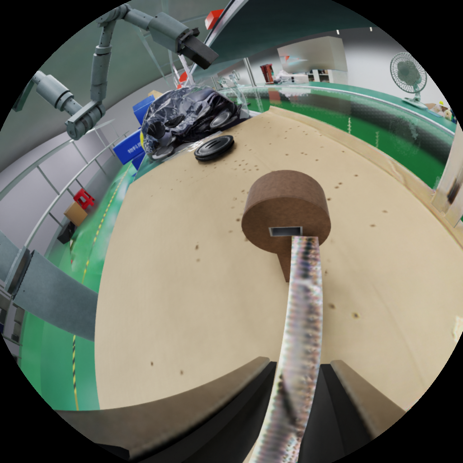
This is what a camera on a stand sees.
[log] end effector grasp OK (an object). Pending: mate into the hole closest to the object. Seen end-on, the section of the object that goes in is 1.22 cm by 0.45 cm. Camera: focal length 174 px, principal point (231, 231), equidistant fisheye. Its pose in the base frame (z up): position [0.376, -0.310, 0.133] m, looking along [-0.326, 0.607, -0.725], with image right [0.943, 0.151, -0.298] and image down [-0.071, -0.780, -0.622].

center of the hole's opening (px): (285, 231)
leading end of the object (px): (304, 238)
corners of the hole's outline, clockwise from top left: (270, 228), (300, 227), (300, 235), (272, 235)
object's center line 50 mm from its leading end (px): (298, 356)
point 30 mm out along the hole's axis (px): (280, 294)
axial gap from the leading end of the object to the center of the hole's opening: 0.3 cm
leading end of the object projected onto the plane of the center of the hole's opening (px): (304, 233)

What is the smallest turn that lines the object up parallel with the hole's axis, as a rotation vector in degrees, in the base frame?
[5, 0, 0]

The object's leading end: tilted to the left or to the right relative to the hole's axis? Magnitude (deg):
0°

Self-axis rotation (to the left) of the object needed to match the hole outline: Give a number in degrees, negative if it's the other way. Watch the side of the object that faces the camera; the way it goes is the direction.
-2

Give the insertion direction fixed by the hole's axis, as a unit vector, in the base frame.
[0.08, 1.00, 0.00]

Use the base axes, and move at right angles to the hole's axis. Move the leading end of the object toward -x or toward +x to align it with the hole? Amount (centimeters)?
-x, 0.9 cm

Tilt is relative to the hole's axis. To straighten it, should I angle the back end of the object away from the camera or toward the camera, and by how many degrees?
Away from the camera, 5 degrees

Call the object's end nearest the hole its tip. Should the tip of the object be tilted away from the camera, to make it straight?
No

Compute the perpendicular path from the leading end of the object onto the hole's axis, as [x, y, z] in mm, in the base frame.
[-8.9, 0.7, 1.9]

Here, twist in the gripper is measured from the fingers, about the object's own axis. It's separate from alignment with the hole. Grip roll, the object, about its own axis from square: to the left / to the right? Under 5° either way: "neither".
neither
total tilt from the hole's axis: 5°
